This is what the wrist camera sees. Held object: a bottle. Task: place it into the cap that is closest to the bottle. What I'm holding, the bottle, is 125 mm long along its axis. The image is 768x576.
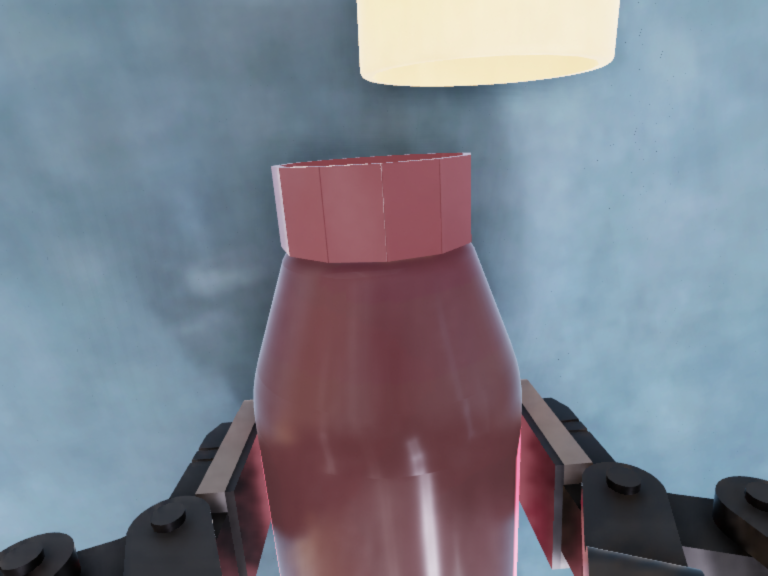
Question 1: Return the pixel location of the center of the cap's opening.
(480,73)
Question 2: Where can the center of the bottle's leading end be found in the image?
(372,159)
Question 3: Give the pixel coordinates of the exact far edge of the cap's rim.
(470,84)
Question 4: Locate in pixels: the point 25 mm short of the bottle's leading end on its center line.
(380,286)
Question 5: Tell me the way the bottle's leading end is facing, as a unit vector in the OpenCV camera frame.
[-0.06, -0.95, -0.30]
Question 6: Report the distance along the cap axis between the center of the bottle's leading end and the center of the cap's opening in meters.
0.0140 m
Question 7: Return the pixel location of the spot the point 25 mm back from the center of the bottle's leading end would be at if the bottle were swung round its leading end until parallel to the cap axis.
(377,287)
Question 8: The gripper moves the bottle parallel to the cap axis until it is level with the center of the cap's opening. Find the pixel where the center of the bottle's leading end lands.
(368,77)
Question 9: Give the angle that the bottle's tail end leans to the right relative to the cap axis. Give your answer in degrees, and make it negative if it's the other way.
1
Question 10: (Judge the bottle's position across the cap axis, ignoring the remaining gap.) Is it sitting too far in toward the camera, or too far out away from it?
Too far in toward the camera
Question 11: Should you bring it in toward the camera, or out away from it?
Out away from it
